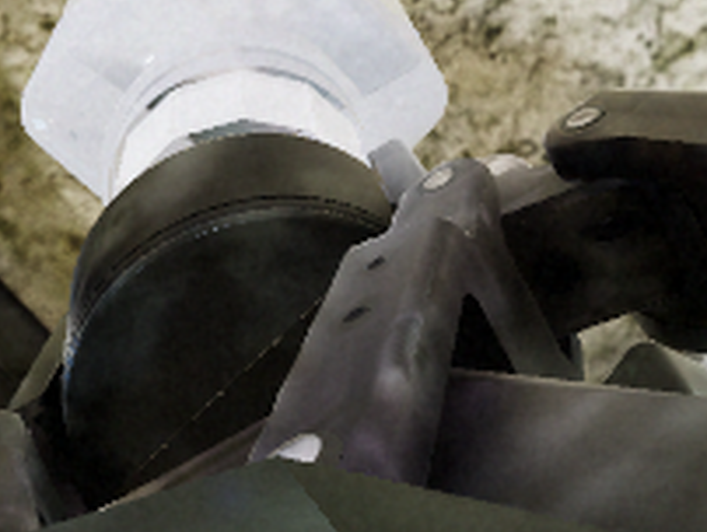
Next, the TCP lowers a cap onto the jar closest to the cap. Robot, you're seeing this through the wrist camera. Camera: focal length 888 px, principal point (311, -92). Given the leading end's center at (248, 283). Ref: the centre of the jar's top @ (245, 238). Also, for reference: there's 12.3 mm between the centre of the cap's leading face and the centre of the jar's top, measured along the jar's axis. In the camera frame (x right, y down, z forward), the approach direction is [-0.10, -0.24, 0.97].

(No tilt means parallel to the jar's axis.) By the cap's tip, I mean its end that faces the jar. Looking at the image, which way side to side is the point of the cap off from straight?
Left
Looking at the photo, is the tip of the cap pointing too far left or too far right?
It's pointing too far left.
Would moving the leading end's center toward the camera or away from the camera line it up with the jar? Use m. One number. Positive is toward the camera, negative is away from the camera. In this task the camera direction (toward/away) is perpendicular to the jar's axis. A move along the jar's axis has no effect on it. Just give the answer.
-0.0004
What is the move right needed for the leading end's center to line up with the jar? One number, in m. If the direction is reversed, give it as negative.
-0.0002
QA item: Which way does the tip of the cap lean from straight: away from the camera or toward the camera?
The tip leans 3° toward the camera.
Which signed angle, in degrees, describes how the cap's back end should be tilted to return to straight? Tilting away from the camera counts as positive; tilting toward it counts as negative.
-3°
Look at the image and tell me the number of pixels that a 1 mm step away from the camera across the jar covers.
5.3
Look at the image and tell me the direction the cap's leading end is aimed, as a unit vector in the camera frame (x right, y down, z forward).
[-0.19, -0.28, 0.94]
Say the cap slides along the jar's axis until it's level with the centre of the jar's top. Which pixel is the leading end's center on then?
(246, 236)
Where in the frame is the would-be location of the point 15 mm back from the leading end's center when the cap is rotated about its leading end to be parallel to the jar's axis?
(252, 353)
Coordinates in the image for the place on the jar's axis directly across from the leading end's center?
(247, 286)
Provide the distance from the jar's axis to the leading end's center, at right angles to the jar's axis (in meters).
0.0005 m
